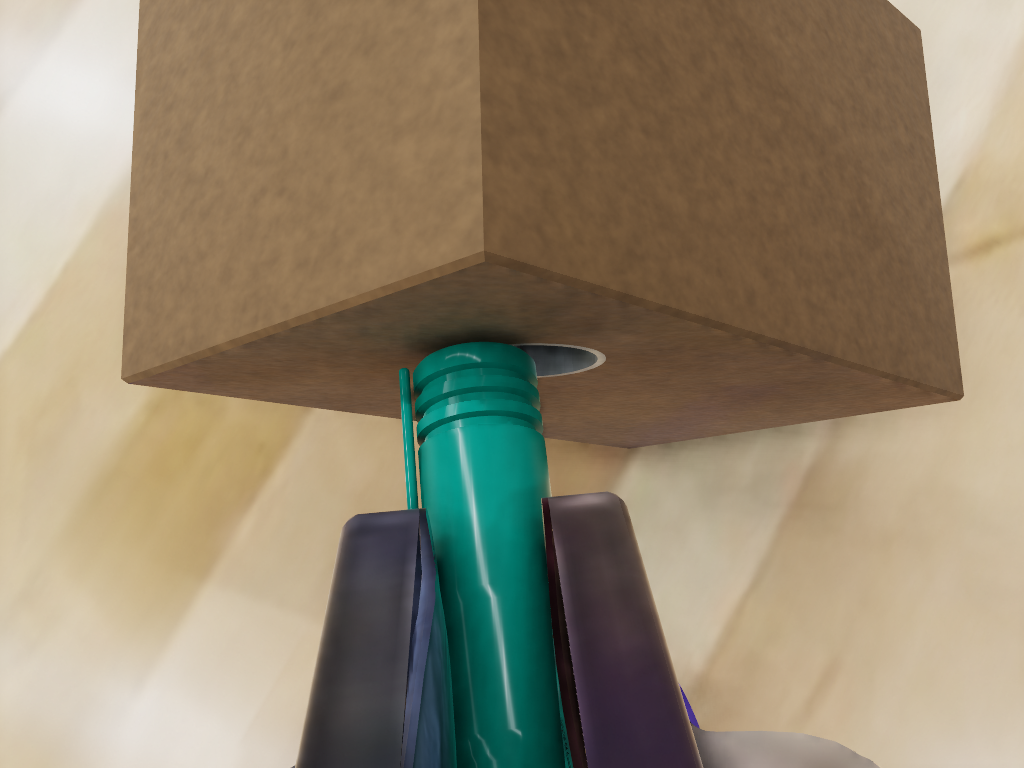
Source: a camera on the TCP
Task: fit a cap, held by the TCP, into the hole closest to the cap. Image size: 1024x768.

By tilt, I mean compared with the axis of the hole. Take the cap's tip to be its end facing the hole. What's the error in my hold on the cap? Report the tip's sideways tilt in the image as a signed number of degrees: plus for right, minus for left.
-5°
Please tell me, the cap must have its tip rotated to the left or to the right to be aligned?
To the right.
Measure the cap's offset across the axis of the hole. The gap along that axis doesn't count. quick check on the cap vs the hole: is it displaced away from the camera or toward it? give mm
toward the camera, 6.6 mm
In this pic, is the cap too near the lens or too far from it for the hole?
Too near
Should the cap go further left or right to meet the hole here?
right
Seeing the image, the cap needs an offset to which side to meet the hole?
The right
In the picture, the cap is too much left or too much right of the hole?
Too much left
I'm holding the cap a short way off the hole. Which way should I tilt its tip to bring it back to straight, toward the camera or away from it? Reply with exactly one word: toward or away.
toward
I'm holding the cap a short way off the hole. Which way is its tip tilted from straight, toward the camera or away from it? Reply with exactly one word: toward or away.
away
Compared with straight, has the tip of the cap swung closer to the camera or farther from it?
farther
